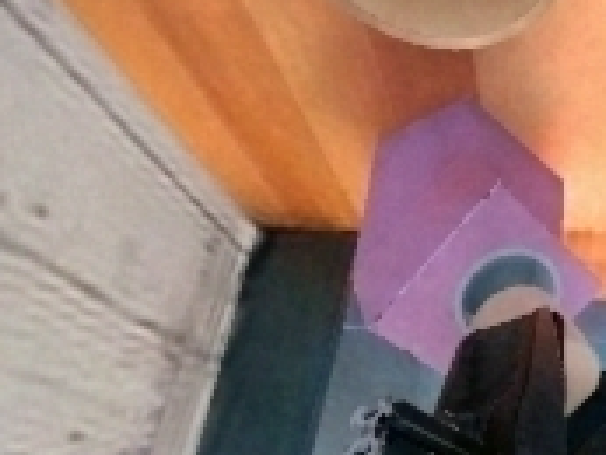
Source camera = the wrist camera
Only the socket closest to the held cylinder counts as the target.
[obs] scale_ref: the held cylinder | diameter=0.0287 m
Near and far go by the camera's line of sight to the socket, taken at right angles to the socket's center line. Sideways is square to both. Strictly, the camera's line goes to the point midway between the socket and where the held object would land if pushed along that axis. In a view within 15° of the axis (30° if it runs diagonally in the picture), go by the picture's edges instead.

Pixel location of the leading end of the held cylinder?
(516, 328)
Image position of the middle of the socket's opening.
(510, 300)
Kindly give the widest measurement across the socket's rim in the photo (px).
99
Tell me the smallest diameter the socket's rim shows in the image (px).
82
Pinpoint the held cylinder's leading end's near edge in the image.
(493, 295)
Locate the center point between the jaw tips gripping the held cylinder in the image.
(549, 359)
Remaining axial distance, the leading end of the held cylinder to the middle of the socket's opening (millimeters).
5.0 mm
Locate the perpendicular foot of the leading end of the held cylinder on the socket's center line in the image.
(515, 308)
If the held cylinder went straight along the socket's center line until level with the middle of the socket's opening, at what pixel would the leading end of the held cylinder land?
(511, 319)
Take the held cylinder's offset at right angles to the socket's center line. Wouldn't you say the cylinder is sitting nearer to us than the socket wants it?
No
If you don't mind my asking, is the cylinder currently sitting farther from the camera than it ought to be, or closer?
farther
